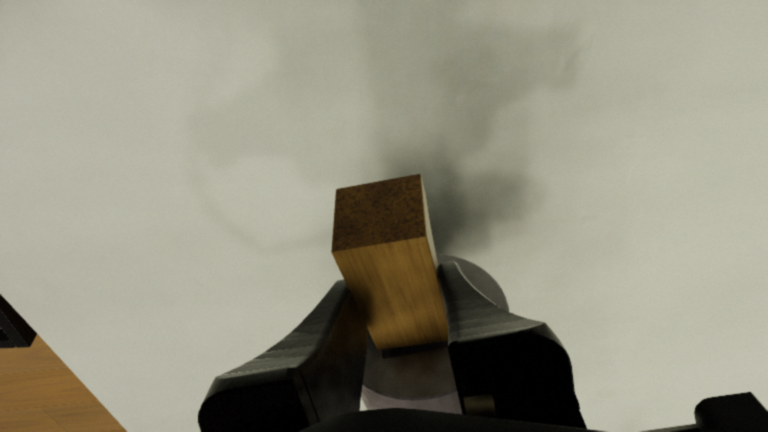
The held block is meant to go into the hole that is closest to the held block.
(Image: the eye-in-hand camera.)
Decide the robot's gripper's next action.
Tilt the held block's back end 4° further from the camera, pivoting on its leading end. Twist it 4° anticlockwise, as seen from its back end. Move the held block 2.2 mm to the right and 1.9 mm nearer to the camera. Then slide it straight in.
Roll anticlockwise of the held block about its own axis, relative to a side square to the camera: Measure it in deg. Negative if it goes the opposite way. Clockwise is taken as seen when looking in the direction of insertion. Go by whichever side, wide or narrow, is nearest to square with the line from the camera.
-13
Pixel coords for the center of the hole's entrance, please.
(420, 317)
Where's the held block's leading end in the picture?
(413, 313)
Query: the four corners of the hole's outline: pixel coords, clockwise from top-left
(378, 295), (454, 280), (467, 343), (382, 359)
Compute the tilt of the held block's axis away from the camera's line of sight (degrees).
35
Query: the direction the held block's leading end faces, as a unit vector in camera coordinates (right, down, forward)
[0.23, 0.68, 0.70]
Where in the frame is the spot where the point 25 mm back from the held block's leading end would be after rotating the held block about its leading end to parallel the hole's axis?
(399, 271)
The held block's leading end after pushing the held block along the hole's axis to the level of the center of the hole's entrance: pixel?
(413, 315)
